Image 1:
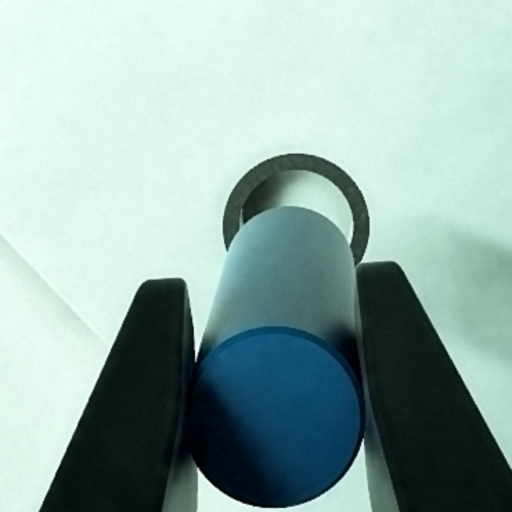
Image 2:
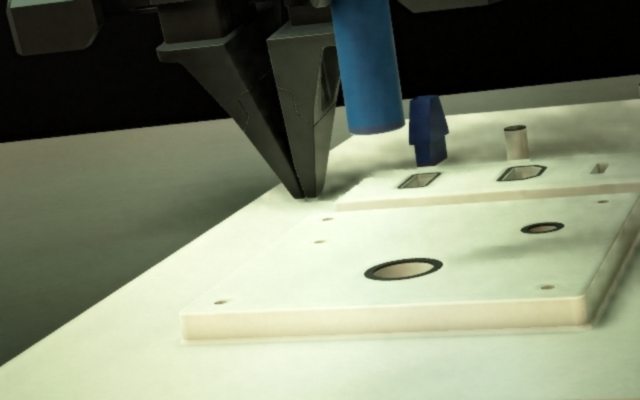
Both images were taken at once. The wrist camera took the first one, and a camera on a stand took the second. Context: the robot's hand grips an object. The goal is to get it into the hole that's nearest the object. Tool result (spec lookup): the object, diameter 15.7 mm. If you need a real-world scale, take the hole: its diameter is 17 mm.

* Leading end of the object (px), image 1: [289, 269]
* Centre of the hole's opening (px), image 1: [296, 226]
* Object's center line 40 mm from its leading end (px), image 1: [278, 383]
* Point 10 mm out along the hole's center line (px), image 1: [294, 243]
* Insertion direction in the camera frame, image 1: [-0.02, -0.02, 1.00]
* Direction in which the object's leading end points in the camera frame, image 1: [-0.02, -0.01, 1.00]
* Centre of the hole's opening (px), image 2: [403, 269]
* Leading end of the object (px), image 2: [377, 129]
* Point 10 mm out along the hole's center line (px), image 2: [398, 234]
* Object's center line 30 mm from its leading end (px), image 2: [361, 21]
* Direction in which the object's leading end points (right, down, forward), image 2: [0.15, 0.97, 0.19]
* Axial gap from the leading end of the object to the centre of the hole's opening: 39 mm
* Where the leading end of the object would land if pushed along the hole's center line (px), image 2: [396, 266]
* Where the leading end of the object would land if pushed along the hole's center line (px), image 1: [297, 199]
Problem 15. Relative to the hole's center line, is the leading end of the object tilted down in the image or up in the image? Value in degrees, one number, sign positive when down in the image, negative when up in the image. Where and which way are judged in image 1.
1
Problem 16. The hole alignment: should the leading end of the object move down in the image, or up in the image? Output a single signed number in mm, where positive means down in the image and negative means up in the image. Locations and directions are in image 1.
4
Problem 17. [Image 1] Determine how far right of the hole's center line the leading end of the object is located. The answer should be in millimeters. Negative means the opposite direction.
0
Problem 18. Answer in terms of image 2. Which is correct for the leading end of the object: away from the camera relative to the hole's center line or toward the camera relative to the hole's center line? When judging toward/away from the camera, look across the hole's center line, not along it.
Away
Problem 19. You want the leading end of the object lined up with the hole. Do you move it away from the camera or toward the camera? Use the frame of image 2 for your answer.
Toward
